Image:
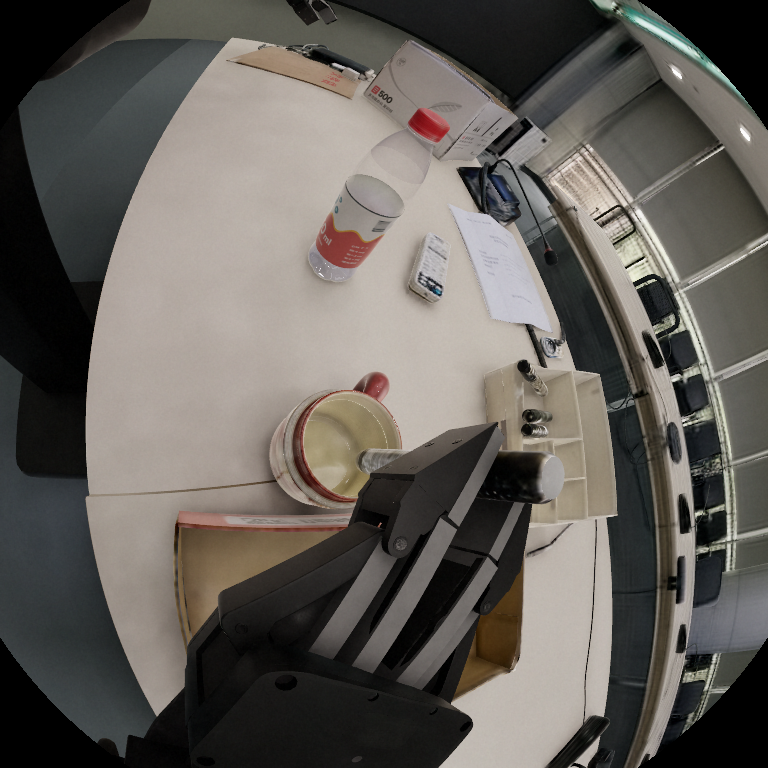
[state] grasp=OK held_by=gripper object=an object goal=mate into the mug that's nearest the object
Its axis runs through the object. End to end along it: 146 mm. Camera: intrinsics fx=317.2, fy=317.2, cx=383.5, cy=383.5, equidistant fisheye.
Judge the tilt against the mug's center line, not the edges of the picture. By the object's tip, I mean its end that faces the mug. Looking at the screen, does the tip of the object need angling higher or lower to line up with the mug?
Lower
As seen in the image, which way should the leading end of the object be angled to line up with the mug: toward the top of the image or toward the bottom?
bottom
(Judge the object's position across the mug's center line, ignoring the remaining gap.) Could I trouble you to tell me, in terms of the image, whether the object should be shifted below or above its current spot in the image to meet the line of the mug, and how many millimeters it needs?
Above, 13.1 mm
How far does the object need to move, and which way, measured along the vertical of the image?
13.1 mm toward the top
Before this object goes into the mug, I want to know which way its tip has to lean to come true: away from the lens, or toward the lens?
Toward the lens
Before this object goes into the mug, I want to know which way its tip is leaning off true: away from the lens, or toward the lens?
Away from the lens
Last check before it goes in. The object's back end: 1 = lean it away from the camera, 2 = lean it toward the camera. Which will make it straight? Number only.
1
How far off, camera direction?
2.1 mm too far from the camera.
